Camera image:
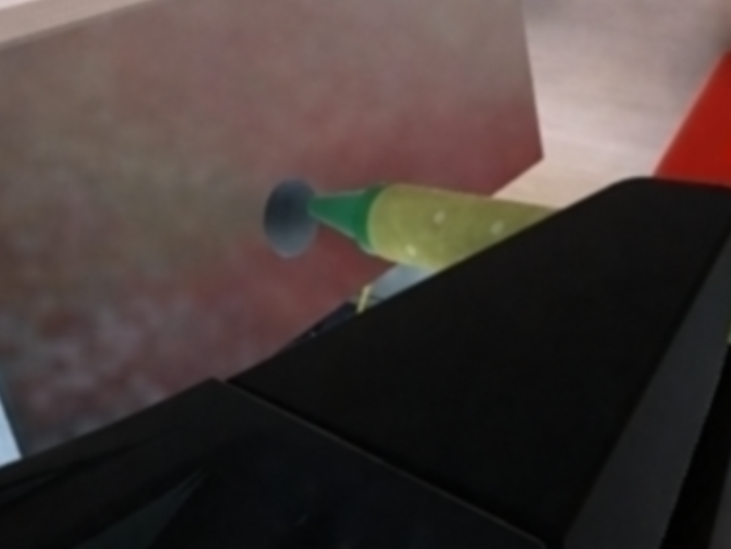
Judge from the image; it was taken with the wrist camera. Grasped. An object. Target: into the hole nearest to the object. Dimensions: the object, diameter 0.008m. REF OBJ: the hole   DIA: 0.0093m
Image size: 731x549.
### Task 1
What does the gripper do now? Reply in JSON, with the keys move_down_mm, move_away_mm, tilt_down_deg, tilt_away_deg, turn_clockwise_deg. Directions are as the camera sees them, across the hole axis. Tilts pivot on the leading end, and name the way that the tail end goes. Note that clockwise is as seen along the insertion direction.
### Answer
{"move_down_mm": 1.7, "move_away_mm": 0.0, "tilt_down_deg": -4, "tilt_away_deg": 8, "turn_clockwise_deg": 0}
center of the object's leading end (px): [312, 205]
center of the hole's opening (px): [292, 217]
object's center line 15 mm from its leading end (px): [402, 223]
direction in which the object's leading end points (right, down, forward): [-0.67, -0.10, 0.74]
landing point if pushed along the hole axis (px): [293, 203]
